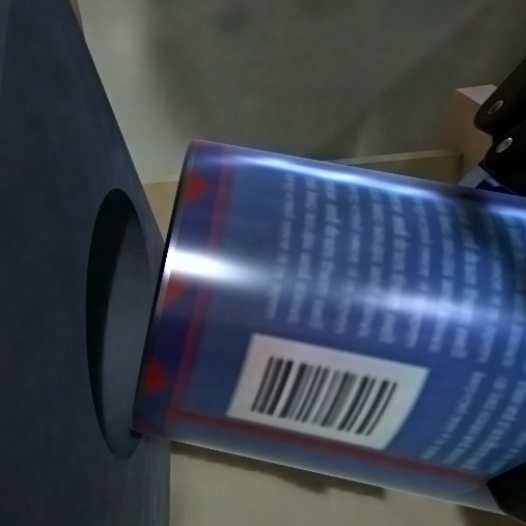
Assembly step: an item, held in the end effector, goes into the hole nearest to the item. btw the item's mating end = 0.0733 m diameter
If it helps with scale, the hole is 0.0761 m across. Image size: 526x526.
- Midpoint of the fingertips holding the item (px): [424, 394]
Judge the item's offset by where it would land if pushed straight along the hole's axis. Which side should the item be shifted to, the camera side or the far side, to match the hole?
The far side, 10 mm.
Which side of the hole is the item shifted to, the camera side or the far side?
The camera side, 10 mm.
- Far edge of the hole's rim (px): [153, 321]
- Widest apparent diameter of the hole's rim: 272 px
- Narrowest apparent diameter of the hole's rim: 68 px
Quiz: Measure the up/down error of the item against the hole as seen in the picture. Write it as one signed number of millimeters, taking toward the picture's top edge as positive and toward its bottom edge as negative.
+9 mm
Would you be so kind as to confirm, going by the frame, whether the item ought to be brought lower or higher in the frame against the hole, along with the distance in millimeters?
Lower, 9 mm
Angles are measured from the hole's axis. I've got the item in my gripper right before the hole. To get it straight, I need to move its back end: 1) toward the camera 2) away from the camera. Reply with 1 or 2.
1
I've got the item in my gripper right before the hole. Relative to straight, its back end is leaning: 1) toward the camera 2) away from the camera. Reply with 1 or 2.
2
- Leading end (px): [158, 290]
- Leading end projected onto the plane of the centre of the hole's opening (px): [119, 292]
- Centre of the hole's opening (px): [129, 325]
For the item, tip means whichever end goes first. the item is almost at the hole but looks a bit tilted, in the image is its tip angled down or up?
its tip is angled up.
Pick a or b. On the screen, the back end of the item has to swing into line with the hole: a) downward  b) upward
b
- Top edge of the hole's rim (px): [125, 192]
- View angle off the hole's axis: 76°
